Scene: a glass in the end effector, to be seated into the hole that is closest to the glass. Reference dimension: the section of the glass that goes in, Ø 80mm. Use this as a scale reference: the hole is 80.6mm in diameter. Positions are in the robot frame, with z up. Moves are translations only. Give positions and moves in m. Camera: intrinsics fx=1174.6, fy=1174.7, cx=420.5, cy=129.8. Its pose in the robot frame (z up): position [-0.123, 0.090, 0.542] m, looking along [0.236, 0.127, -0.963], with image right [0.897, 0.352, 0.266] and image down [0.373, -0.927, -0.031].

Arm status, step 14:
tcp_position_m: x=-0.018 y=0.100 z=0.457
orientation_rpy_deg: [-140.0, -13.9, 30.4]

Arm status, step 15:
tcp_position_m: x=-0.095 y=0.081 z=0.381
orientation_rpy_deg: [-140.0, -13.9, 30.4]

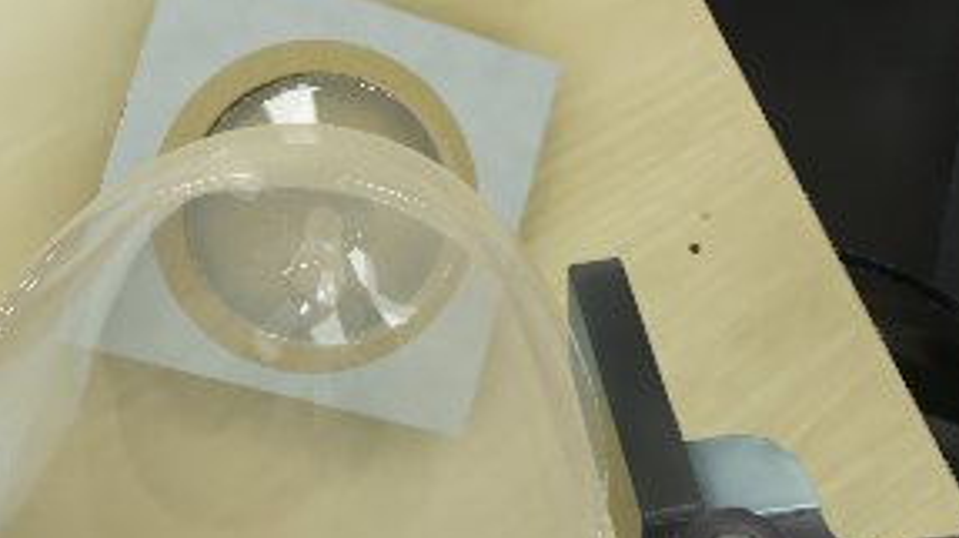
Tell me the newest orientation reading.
[-140.0, -13.9, 30.4]
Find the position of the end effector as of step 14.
x=-0.018 y=0.100 z=0.457
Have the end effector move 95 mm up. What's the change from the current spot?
x=0.000 y=0.000 z=0.095
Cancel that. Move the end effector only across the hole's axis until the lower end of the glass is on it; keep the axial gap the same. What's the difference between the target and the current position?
x=0.000 y=0.002 z=0.000
